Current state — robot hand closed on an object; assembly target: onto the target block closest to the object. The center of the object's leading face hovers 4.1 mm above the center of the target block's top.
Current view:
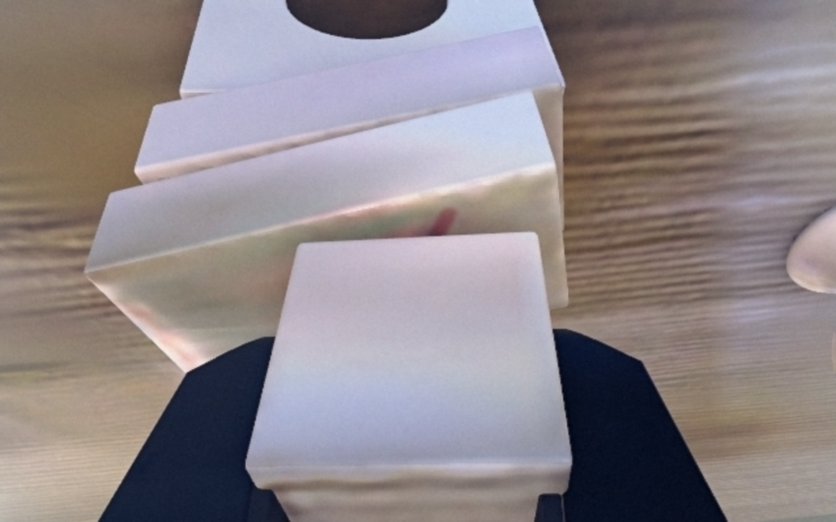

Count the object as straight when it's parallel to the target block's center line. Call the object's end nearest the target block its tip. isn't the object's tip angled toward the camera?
no
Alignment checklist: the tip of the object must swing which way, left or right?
left
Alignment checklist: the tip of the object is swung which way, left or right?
right
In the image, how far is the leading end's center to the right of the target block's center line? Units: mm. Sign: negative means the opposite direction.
10.4
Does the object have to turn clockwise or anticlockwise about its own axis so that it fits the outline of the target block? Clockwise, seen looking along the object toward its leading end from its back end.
Anticlockwise
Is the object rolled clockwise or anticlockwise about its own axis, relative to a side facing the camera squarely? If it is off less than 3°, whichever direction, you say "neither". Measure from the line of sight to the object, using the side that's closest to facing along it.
Anticlockwise
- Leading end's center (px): x=424, y=313
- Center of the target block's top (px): x=344, y=292
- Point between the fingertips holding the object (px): x=424, y=390
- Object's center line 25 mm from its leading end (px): x=418, y=494
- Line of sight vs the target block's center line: 52°
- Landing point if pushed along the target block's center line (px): x=422, y=288
